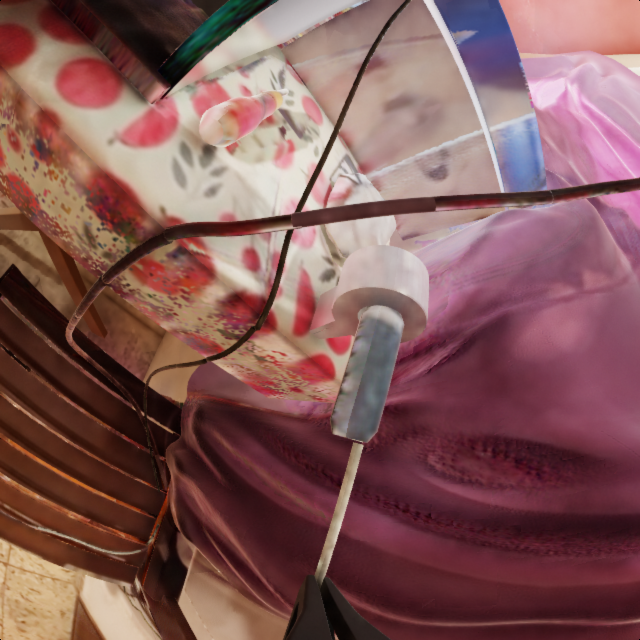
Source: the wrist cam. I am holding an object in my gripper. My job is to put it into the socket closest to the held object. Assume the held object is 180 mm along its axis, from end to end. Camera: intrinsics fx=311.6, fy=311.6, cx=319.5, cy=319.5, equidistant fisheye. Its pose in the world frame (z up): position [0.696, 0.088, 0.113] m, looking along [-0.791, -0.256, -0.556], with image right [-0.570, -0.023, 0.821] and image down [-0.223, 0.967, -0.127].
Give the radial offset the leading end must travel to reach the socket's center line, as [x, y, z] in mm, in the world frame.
[-7.5, 3.1, -7.1]
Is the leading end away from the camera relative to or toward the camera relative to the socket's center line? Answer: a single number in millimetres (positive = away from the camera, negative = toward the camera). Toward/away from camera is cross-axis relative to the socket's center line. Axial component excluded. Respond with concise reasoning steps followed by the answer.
Leading end at [384, 312], socket at [378, 319]
Gap along the axis ≈ 2.9 mm
Pushed straight in, it lands at [385, 308]
Its miss has a component of 12.0 px toward the camera
Scale that way ≈ 1.14 px/mm
Offset = 12.0 / 1.14 = 10.5 mm
Answer: -10.5
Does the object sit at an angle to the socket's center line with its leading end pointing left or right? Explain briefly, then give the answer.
Leading end at [384, 312]
50 mm back along its center line: [360, 410]
If it were straight, that would be at [368, 407]
The difference has a component of 7.4 px left
At about 2.29 px/mm, that's 7.4 / 2.29 = 3.2 mm
Its back end leans asin(3.2 / 50) = 4° that way, so its leading end points right
Answer: right
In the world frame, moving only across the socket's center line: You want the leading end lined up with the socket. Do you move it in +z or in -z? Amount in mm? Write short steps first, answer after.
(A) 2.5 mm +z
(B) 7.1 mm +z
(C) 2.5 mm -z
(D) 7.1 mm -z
Move right ≈ -2.5 mm, along [-0.44, 0.18, 0.88]
Move away from the camera ≈ 10.5 mm, along [-0.82, 0.34, -0.47]
z: -2.5 × 0.88 + 10.5 × -0.47 = -7.1 mm
Answer: D
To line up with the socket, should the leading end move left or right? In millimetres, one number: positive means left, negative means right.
2.5
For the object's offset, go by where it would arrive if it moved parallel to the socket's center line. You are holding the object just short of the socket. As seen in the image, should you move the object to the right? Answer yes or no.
No
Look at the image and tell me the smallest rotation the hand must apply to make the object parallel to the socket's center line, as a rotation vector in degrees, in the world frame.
[8, -3, -8]
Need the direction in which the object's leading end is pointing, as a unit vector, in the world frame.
[-0.25, -0.96, 0.15]
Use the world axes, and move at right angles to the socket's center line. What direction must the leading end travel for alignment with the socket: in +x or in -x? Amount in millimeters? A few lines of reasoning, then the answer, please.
Move right ≈ -2.5 mm, along [-0.44, 0.18, 0.88]
Move away from the camera ≈ 10.5 mm, along [-0.82, 0.34, -0.47]
x: -2.5 × -0.44 + 10.5 × -0.82 = -7.5 mm
Answer: 7.5 mm -x
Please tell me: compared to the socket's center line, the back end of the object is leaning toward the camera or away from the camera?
away
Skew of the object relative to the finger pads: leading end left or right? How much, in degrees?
2° right
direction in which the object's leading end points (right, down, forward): [0.28, -0.89, 0.36]
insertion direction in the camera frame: [0.24, -0.81, 0.54]
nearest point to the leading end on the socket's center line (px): [378, 323]
